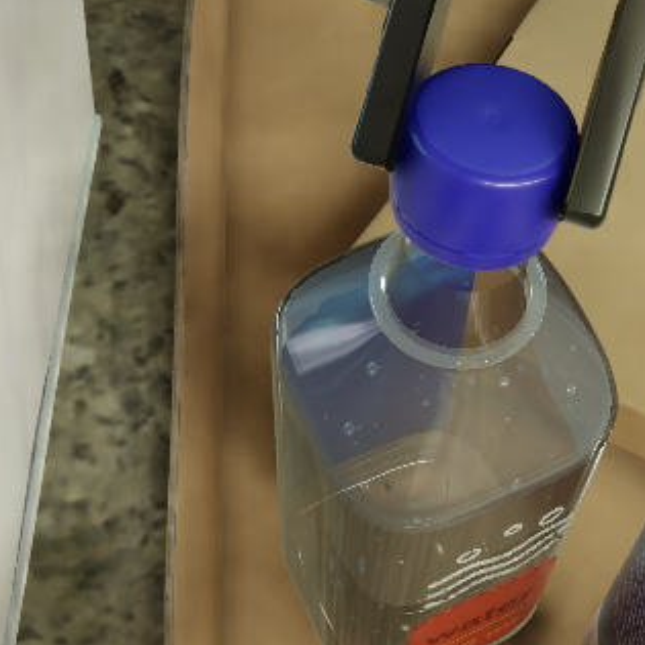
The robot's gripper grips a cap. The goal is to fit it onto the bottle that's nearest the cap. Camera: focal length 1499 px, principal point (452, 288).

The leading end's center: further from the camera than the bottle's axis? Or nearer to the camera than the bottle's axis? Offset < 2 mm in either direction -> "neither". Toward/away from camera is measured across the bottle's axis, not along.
further

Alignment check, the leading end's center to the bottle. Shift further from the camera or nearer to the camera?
nearer

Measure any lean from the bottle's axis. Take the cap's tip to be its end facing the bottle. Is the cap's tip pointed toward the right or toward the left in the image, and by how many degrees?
Toward the left, 2.2°

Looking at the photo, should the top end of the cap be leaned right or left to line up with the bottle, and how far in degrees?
Left, 2.2°

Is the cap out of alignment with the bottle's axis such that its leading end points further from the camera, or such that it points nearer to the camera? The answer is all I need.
nearer

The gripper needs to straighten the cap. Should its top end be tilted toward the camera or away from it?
toward
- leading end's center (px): (473, 208)
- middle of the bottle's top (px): (467, 235)
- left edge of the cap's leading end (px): (390, 191)
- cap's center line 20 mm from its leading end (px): (492, 126)
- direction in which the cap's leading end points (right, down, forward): [-0.15, 0.62, 0.77]
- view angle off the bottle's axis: 32.3°
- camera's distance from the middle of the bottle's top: 26.2 cm
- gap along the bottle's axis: 4.5 mm
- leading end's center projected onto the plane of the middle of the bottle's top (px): (470, 222)
